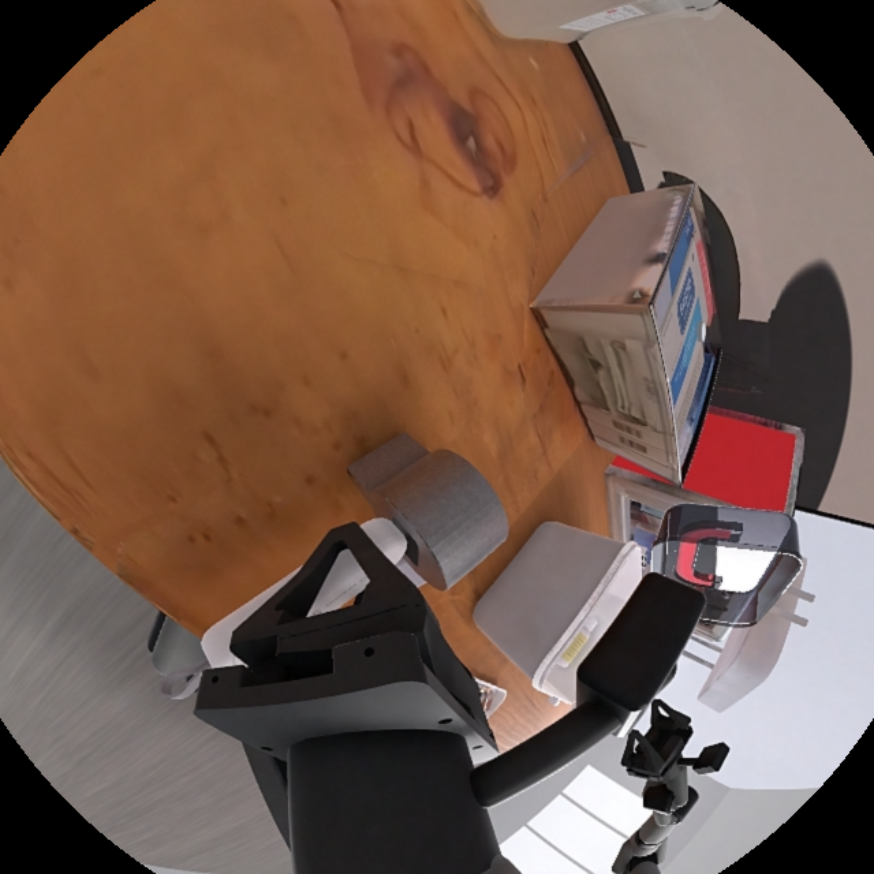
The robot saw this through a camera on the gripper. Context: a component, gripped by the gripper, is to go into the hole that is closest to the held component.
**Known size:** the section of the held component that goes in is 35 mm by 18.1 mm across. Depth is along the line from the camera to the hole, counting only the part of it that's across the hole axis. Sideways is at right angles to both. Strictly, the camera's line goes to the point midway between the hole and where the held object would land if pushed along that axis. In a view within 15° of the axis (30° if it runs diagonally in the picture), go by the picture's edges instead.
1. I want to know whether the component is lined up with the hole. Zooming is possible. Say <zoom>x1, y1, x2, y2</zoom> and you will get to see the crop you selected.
<zoom>300, 460, 460, 620</zoom>
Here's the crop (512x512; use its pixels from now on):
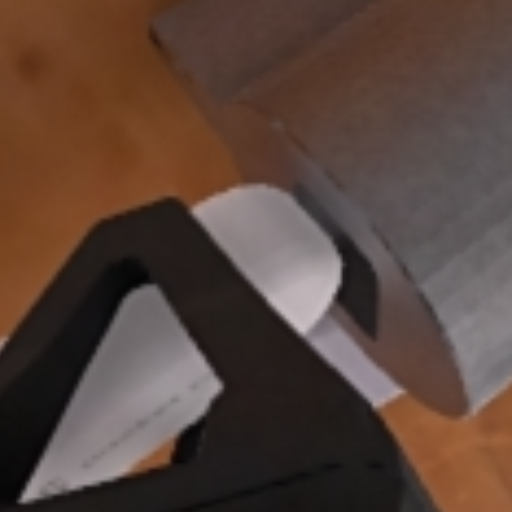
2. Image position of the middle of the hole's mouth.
[337, 266]
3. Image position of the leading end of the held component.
[316, 229]
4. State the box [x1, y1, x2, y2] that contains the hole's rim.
[292, 171, 379, 348]
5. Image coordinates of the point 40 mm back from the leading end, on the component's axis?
[114, 377]
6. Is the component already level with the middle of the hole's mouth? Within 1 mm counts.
Yes
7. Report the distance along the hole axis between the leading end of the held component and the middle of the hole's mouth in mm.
0.1 mm
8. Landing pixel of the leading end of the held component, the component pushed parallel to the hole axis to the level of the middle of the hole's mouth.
[317, 229]
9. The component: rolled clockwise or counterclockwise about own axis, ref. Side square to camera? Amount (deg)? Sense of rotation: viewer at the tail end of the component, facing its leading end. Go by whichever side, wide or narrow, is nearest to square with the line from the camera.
Counterclockwise, 21°
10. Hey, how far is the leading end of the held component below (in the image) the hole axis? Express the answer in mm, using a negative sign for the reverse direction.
-6.9
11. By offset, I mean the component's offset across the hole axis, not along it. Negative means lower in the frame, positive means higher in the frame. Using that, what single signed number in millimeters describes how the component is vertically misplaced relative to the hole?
+6.9 mm
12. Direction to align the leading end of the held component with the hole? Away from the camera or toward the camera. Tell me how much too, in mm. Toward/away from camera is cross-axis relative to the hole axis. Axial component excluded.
Can't tell exactly from this view: somewhere between 8.0 mm toward and 7.0 mm away. I'd look again from closer, or from another side.
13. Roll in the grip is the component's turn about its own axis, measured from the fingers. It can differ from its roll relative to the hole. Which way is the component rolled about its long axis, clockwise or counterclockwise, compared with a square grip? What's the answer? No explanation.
Clockwise
